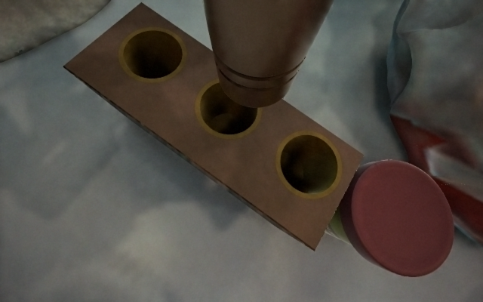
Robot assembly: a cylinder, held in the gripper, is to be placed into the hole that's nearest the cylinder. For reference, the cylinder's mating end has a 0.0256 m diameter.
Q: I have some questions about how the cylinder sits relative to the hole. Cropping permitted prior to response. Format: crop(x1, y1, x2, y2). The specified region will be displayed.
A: crop(150, 0, 330, 180)
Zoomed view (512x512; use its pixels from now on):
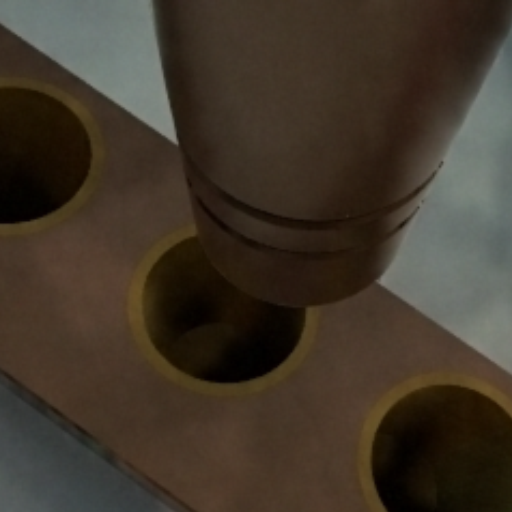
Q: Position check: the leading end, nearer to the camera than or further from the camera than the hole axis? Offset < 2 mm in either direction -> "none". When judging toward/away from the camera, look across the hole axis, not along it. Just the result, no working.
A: further
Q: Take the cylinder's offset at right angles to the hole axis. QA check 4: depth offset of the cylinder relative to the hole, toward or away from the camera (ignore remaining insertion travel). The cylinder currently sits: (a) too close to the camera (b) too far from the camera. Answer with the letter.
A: b
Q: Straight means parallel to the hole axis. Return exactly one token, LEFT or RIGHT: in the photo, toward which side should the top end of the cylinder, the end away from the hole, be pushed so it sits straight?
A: RIGHT
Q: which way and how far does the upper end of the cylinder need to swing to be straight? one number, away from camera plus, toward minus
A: +3°
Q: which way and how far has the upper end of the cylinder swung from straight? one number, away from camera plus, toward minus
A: -3°
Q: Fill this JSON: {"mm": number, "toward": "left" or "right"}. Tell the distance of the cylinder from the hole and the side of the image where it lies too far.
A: {"mm": 8.0, "toward": "right"}
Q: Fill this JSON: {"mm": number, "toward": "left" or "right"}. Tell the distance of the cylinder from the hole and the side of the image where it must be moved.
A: {"mm": 8.0, "toward": "left"}
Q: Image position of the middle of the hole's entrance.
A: [225, 304]
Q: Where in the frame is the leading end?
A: [300, 211]
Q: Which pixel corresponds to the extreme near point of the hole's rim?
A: [210, 382]
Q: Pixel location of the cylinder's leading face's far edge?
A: [314, 121]
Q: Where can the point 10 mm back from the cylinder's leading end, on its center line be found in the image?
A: [308, 152]
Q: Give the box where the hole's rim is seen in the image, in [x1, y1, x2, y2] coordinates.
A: [141, 232, 306, 383]
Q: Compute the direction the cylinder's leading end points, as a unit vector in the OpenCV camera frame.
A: [0.00, 0.19, 0.98]
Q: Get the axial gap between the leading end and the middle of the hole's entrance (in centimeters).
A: 2.17
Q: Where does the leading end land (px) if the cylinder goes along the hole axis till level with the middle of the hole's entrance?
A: [276, 297]
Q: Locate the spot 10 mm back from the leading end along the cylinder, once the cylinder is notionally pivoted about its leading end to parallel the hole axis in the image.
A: [317, 149]
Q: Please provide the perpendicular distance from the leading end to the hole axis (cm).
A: 0.85
